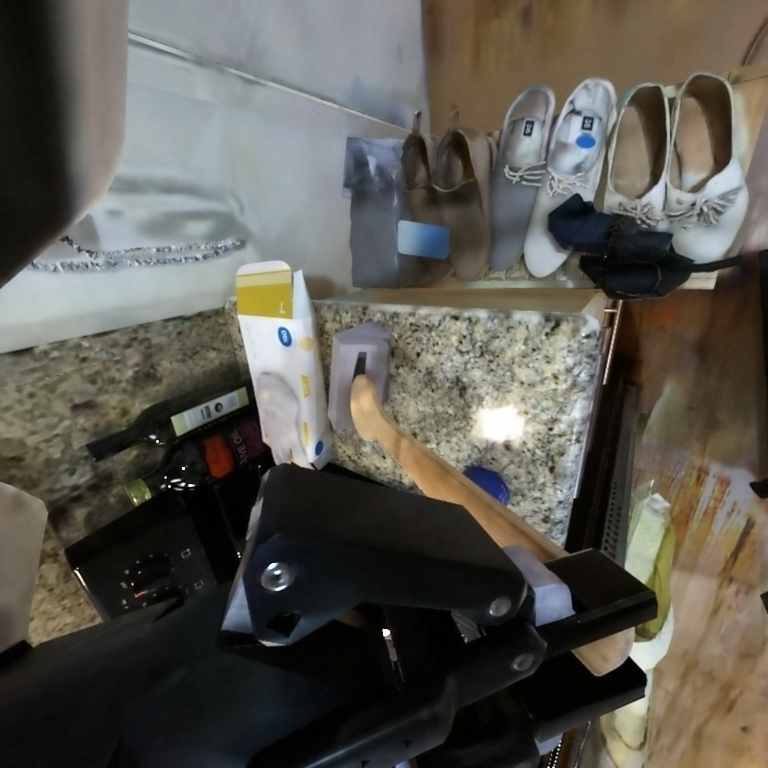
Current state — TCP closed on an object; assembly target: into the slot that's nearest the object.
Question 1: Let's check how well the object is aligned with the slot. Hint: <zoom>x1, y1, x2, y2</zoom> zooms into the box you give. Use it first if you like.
<zoom>220, 250, 540, 570</zoom>
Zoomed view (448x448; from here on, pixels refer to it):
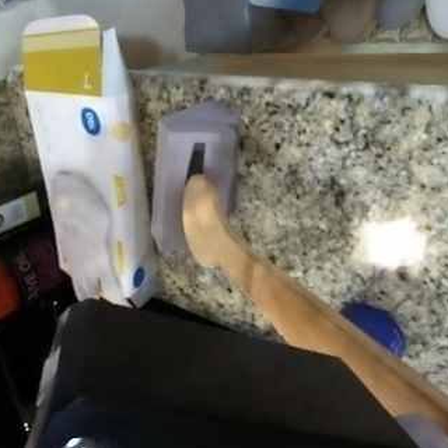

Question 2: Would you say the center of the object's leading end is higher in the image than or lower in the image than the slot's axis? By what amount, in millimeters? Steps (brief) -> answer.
Leading end at x=185, y=205, slot at x=193, y=189
Gap along the axis ≈ 8.0 mm
Pushed straight in, it lands at x=182, y=201
Its miss has a component of 10.7 px down in the image
Scale that way ≈ 1.15 px/mm
Offset = 10.7 / 1.15 = 9.3 mm
Answer: Lower, 9.3 mm

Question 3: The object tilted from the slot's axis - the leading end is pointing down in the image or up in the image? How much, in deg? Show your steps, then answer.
Leading end at x=185, y=205
50 mm back along its center line: x=203, y=223
If it were straight, that would be at x=204, y=234
The difference has a component of 10.3 px up in the image
At about 1.3 px/mm, that's 10.3 / 1.3 = 7.9 mm
Its tail end leans asin(7.9 / 50) = 9° that way, so its leading end points down in the image
Answer: Down, 9°

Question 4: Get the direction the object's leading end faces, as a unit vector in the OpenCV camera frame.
[-0.33, -0.21, 0.92]

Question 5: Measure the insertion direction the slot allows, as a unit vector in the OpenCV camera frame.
[-0.34, -0.36, 0.87]
